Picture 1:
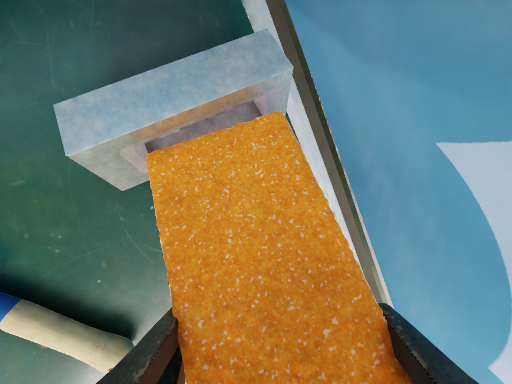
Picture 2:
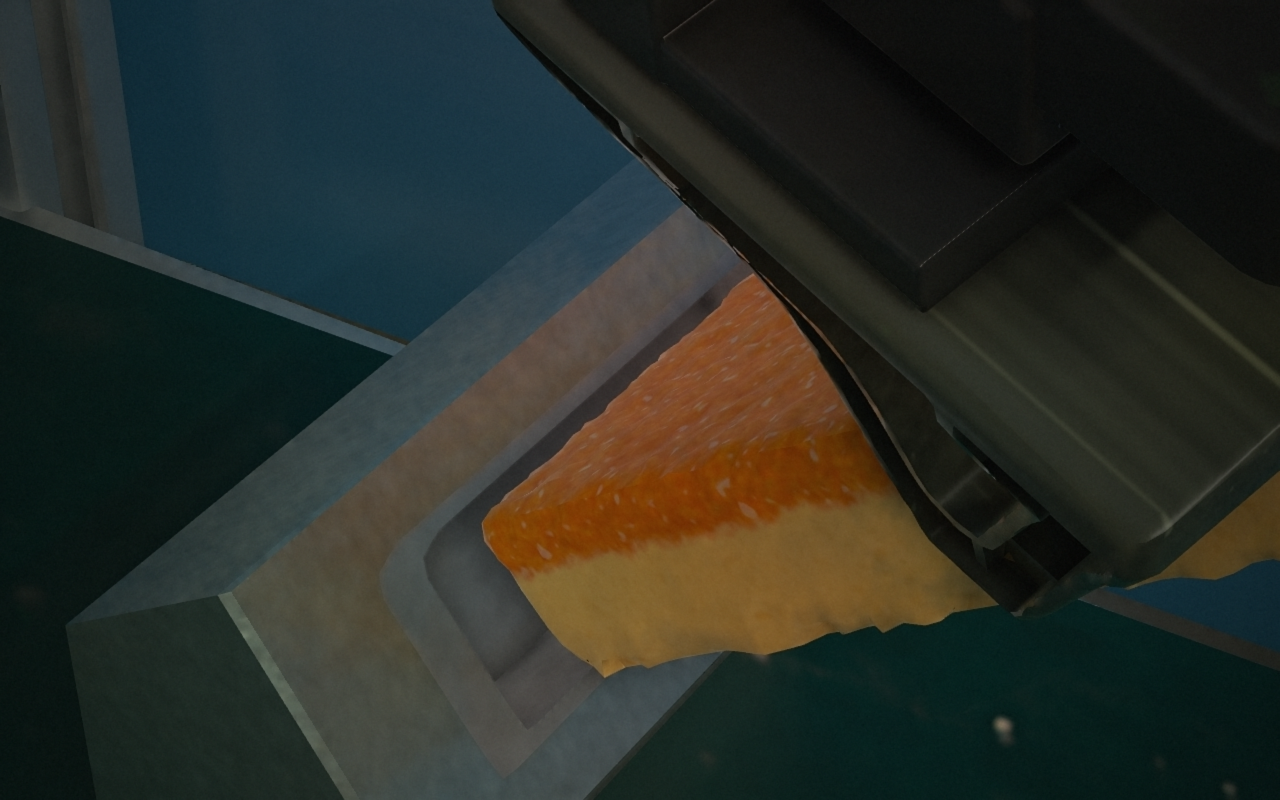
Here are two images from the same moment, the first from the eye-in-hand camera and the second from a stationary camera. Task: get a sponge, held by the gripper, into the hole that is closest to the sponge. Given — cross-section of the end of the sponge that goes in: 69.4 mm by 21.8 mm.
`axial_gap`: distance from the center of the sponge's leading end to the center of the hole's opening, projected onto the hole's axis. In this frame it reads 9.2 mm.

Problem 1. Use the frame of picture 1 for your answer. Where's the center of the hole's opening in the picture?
(207,132)
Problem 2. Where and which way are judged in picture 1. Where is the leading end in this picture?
(218,141)
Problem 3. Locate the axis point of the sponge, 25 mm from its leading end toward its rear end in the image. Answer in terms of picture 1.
(232,183)
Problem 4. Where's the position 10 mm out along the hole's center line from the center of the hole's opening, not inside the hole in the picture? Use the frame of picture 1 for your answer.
(214,147)
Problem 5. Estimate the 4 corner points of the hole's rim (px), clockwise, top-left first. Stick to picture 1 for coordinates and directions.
(131,147), (268,93), (267,121), (152,168)
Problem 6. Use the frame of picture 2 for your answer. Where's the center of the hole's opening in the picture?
(656,467)
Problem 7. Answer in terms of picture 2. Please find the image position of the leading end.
(717,422)
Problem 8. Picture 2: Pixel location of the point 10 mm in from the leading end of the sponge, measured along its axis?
(772,407)
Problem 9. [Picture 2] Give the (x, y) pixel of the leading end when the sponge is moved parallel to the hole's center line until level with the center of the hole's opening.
(661,434)
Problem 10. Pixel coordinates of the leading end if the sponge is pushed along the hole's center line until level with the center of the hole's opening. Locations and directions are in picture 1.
(212,128)
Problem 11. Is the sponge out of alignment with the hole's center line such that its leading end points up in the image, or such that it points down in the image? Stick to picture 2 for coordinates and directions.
Down
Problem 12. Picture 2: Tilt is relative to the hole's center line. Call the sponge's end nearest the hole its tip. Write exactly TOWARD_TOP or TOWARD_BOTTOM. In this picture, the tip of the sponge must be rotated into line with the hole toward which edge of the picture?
TOWARD_TOP
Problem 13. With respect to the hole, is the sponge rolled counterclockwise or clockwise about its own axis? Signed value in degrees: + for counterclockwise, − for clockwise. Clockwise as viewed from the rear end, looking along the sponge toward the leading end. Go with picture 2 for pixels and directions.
+2
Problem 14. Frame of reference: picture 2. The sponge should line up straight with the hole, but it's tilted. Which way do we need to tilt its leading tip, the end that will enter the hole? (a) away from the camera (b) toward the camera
b
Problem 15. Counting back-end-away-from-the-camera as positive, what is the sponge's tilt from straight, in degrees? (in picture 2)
-8 degrees
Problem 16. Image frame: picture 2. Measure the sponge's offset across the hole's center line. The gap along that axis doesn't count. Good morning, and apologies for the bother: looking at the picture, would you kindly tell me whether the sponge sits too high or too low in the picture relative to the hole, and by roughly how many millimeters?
Too high, by 3.4 mm
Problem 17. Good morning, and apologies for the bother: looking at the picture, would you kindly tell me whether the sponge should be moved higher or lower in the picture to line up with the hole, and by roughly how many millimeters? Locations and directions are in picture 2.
Lower, by 3.4 mm
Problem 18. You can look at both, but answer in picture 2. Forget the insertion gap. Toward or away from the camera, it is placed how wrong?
Too far away from the camera
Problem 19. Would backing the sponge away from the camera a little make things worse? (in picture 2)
Yes
